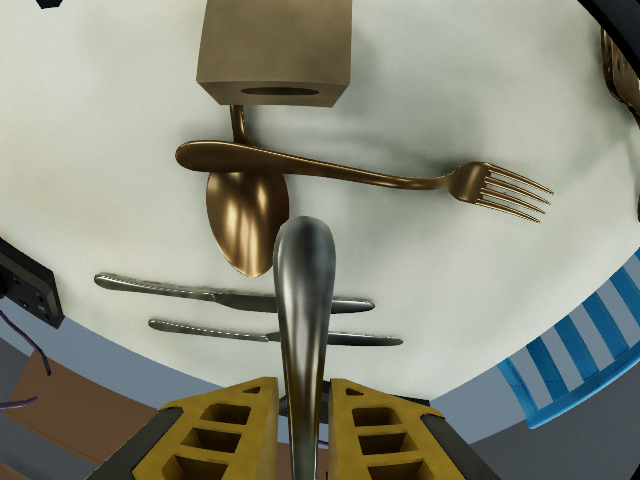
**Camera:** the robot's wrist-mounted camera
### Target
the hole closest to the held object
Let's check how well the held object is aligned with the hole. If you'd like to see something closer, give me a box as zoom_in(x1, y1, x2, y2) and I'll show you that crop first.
zoom_in(130, 50, 520, 440)
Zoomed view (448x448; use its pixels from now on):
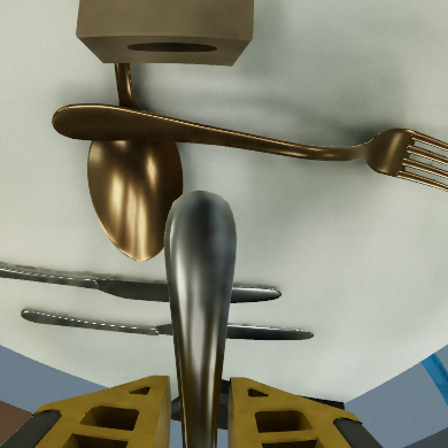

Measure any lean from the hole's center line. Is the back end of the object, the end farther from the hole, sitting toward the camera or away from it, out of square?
Toward the camera

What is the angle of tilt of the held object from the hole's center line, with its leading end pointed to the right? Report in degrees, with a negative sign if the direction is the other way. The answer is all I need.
0

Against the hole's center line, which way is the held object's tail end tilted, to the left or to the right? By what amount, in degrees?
0 degrees

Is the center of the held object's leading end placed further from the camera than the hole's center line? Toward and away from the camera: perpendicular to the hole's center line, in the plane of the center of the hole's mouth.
Yes

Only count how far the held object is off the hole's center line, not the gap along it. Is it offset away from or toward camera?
Away

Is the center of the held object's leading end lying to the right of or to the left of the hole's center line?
Right

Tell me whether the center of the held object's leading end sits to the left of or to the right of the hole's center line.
Right
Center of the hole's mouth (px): [171, 47]
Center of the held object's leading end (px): [201, 189]
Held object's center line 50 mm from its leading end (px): [197, 386]
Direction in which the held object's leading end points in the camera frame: [0.03, -1.00, -0.02]
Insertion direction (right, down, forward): [0.04, -0.98, -0.22]
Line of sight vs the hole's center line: 75 degrees
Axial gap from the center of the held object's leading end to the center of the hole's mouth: 32 mm
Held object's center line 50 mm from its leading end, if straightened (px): [197, 367]
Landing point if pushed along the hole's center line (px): [207, 54]
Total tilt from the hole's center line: 11 degrees
